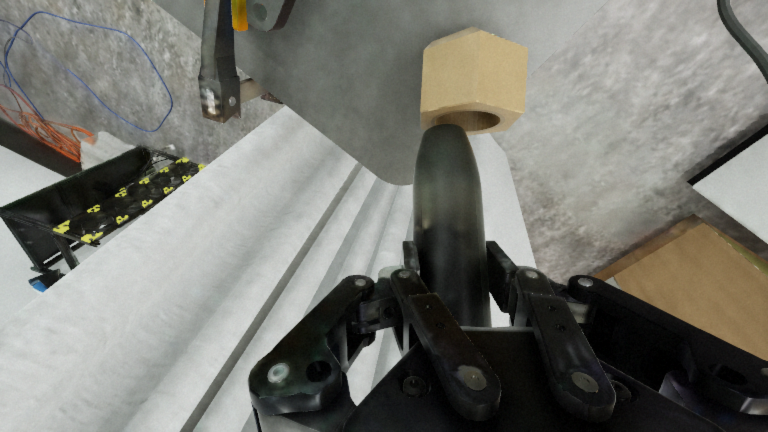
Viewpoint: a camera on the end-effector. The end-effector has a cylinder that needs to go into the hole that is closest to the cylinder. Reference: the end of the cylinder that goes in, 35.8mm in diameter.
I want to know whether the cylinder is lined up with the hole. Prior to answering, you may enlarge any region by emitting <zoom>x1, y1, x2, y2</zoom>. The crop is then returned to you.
<zoom>260, 50, 590, 380</zoom>
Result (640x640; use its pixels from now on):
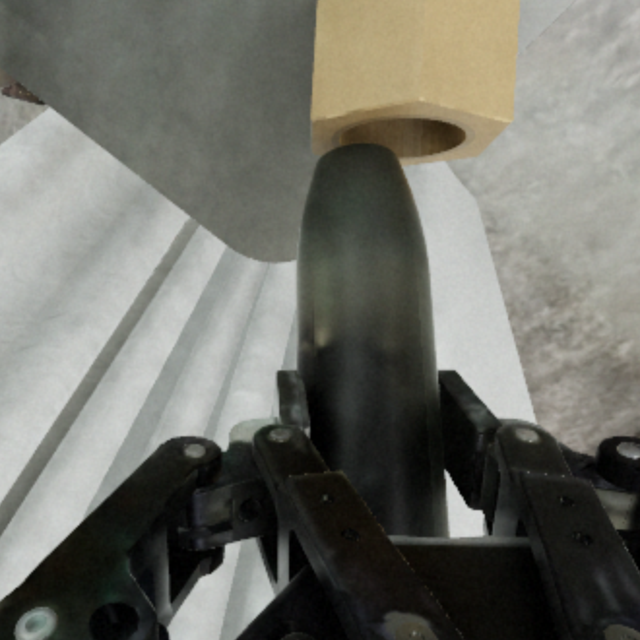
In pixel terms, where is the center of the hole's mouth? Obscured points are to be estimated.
[400, 140]
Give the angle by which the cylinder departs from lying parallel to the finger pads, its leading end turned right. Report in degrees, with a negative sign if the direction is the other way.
0.0
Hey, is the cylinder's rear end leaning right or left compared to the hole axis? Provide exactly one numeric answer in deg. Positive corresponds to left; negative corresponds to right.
-5.8
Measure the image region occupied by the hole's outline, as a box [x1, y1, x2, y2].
[339, 118, 466, 158]
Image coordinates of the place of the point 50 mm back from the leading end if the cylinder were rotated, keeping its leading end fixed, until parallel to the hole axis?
[346, 321]
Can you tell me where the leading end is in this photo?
[355, 160]
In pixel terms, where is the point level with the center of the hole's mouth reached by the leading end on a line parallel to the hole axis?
[356, 143]
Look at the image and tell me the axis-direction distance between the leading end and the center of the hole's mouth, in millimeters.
5 mm
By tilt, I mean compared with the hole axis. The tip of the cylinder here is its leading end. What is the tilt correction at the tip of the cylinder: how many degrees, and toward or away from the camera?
11.5° toward the camera
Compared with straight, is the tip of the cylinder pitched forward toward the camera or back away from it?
The tip is pitched back away from the camera.
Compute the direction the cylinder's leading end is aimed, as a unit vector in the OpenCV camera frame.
[0.00, -0.98, 0.21]
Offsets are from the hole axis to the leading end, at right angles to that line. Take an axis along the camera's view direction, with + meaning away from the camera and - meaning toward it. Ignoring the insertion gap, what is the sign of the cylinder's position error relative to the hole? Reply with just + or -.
+
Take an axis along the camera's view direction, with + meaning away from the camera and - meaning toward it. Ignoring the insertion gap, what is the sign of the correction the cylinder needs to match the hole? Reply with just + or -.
-
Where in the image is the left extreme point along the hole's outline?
[338, 141]
